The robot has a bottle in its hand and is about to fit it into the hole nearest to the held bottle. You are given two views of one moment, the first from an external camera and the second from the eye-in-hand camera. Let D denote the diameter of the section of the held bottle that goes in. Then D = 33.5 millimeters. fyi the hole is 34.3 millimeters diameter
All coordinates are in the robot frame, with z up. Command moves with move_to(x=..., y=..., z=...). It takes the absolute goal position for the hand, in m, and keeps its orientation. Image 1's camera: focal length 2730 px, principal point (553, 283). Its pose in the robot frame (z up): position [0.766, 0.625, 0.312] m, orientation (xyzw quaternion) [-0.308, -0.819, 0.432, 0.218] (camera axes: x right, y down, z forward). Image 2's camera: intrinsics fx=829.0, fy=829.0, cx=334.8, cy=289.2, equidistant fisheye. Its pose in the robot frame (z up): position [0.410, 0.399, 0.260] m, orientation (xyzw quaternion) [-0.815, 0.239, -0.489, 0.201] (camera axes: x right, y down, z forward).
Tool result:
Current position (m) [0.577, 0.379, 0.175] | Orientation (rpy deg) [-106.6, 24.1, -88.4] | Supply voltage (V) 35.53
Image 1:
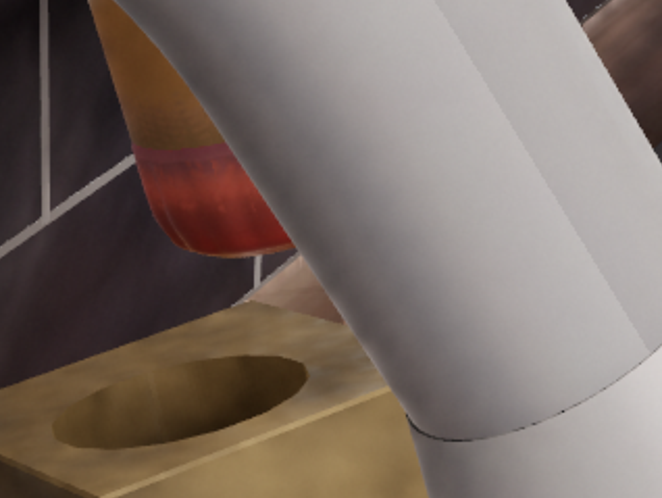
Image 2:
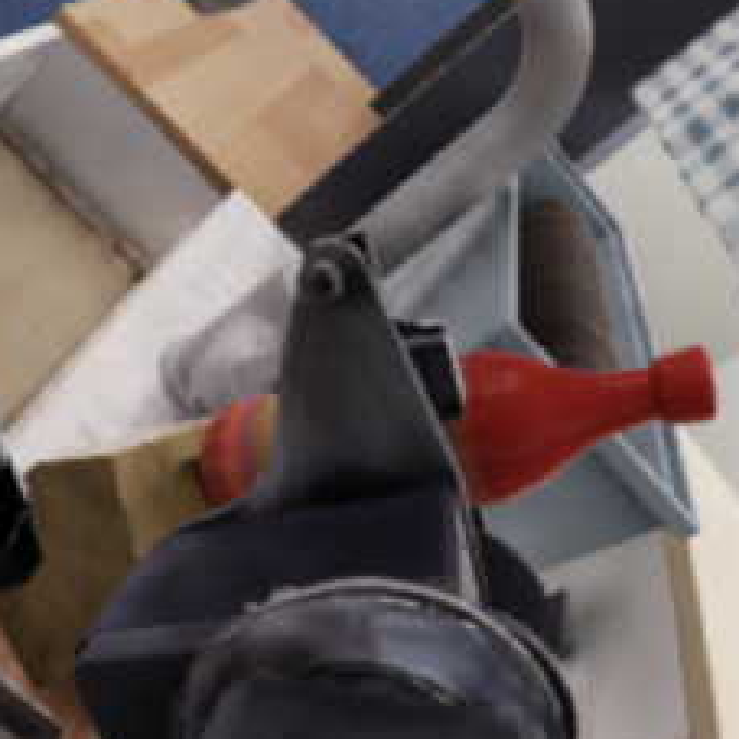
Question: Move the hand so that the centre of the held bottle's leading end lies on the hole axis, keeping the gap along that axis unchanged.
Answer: move_to(x=0.589, y=0.364, z=0.169)
